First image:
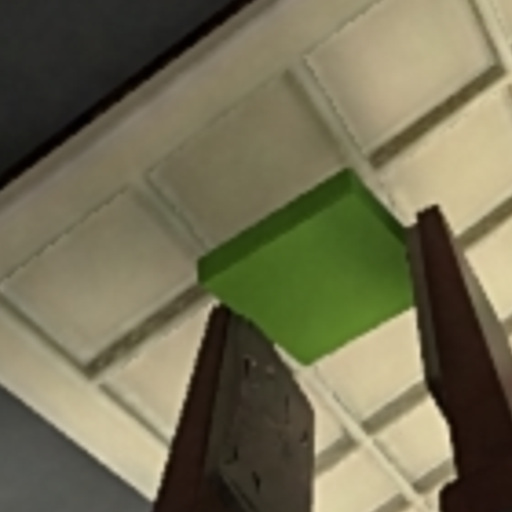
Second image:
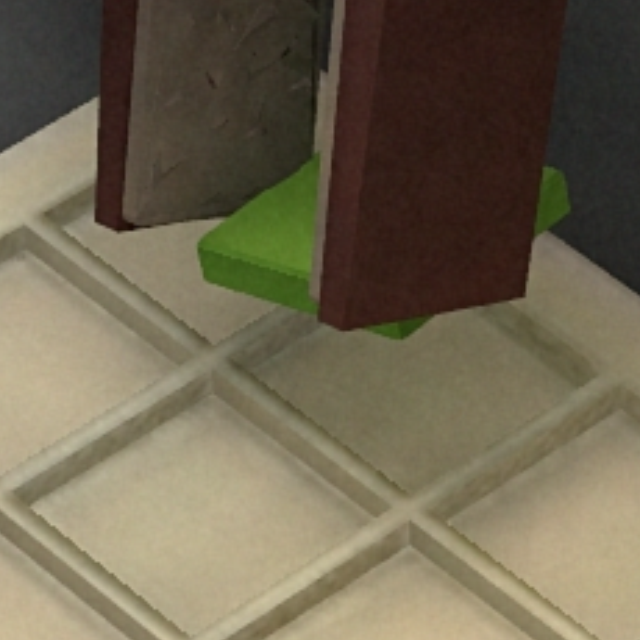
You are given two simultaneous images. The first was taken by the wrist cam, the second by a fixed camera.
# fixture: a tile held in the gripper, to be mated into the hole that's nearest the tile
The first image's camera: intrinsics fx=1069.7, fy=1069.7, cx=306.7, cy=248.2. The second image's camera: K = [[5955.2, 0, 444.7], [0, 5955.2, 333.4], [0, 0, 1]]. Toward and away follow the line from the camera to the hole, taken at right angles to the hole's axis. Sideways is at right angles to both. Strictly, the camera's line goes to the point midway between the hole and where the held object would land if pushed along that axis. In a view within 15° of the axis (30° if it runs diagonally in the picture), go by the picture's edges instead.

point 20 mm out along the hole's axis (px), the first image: (309, 250)
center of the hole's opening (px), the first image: (259, 176)
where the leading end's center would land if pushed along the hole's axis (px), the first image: (273, 192)
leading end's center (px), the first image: (321, 263)

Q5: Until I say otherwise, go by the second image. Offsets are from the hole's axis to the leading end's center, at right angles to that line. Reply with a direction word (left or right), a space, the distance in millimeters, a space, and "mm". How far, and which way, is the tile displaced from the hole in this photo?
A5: left 3.0 mm

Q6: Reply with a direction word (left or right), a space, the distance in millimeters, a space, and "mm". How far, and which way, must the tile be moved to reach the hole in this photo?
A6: right 3.0 mm

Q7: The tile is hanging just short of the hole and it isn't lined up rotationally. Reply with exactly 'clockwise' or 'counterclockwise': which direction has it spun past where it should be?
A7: counterclockwise

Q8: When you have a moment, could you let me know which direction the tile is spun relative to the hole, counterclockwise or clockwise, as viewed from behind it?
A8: Counterclockwise

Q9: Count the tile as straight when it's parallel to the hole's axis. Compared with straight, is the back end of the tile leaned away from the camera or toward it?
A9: Away from the camera

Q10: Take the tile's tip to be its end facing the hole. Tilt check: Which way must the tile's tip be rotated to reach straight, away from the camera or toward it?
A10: The tip must be rotated 12° away from the camera.
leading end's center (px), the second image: (387, 244)
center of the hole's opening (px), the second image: (417, 364)
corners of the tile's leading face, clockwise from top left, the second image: (201, 280), (373, 153), (572, 209), (401, 341)
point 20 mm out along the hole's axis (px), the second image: (417, 217)

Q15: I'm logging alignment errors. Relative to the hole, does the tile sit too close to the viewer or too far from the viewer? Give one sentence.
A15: It sits too close to the viewer.

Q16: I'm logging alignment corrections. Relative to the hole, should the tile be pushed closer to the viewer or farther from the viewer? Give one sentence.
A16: It should be pushed farther from the viewer.
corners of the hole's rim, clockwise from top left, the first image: (142, 172), (291, 65), (364, 180), (230, 275)

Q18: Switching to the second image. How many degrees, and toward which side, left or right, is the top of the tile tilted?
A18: 10 degrees, left
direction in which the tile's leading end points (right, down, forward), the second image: [0.17, 0.84, 0.52]
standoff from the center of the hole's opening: 19.3 mm
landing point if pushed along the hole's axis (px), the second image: (387, 386)

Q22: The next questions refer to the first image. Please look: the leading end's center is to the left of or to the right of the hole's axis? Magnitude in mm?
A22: right, 0.4 mm

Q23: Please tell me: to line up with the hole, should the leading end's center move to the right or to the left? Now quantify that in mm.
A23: left, 0.4 mm
